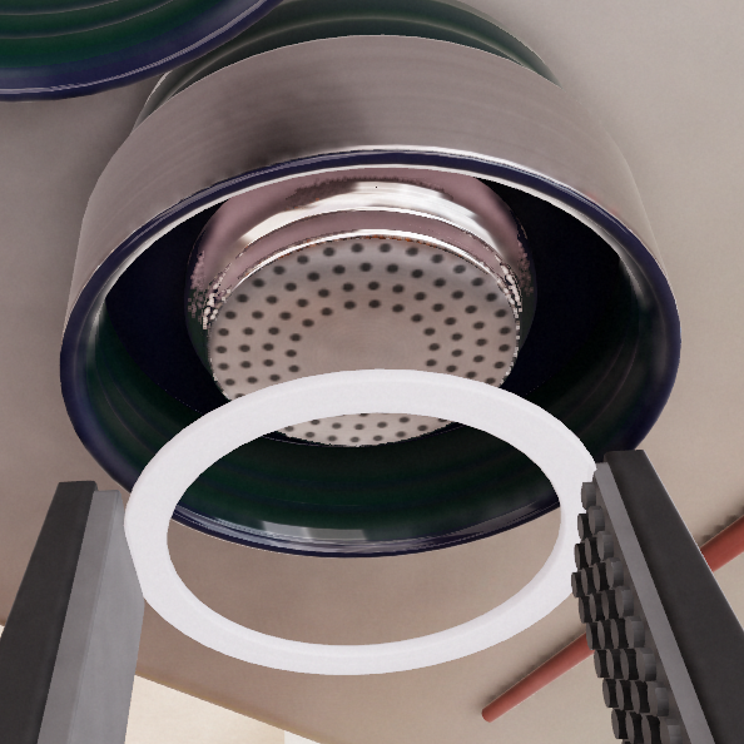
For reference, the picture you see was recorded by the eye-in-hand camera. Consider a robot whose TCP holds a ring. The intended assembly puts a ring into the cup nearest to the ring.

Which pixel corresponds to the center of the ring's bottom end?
[362, 538]
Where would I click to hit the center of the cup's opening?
[365, 399]
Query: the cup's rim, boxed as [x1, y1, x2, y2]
[76, 170, 664, 552]
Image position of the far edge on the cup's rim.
[374, 553]
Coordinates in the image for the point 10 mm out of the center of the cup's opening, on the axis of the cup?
[370, 472]
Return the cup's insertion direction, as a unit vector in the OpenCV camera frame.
[0.00, -0.76, 0.65]
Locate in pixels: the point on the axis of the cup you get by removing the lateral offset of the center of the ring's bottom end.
[367, 434]
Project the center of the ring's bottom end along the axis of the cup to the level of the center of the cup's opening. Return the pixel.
[360, 505]
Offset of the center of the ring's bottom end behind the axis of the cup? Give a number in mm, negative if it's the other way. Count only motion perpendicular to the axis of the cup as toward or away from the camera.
20.9
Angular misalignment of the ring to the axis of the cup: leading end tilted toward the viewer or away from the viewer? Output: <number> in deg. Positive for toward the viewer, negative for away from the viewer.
-5
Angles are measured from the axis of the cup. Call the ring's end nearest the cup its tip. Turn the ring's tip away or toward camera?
toward
